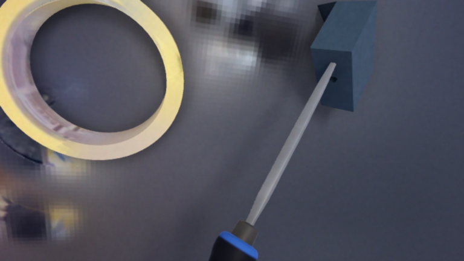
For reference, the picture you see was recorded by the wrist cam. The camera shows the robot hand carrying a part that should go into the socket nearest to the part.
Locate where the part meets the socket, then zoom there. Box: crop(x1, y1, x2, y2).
crop(270, 10, 380, 120)
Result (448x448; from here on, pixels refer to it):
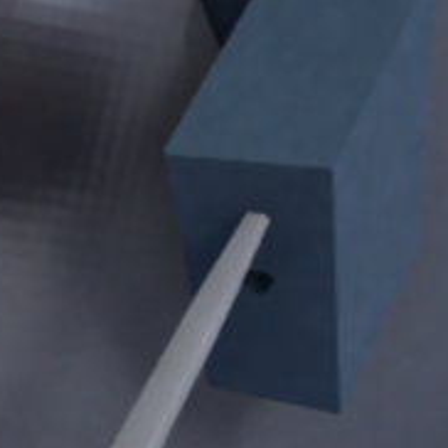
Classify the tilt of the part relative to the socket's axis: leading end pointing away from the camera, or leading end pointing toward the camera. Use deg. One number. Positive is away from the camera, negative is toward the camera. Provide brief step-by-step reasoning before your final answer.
Leading end at [255, 220]
30 mm back along its center line: [163, 397]
If it were straight, that would be at [162, 397]
The difference has a component of 0.2 px toward the camera
At about 4.29 px/mm, that's 0.2 / 4.29 = 0.0 mm
Its back end leans asin(0.0 / 30) = 0° that way
=> 0
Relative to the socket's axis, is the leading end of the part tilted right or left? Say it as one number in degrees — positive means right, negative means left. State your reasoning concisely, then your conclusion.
Leading end at [255, 220]
30 mm back along its center line: [163, 397]
If it were straight, that would be at [162, 397]
The difference has a component of 0.3 px right
At about 8.39 px/mm, that's 0.3 / 8.39 = 0.0 mm
Its back end leans asin(0.0 / 30) = 0° that way
=> 0
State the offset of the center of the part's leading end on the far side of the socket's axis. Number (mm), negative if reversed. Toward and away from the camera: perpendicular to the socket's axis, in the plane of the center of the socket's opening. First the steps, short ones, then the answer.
Leading end at [255, 220], socket at [255, 282]
Gap along the axis ≈ 4.9 mm
Pushed straight in, it lands at [269, 193]
Its miss has a component of 87.8 px toward the camera
Scale that way ≈ 4.89 px/mm
Offset = 87.8 / 4.89 = 18.0 mm
=> -18.0
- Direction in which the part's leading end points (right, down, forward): [0.50, -0.80, 0.32]
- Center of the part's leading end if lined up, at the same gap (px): [243, 307]
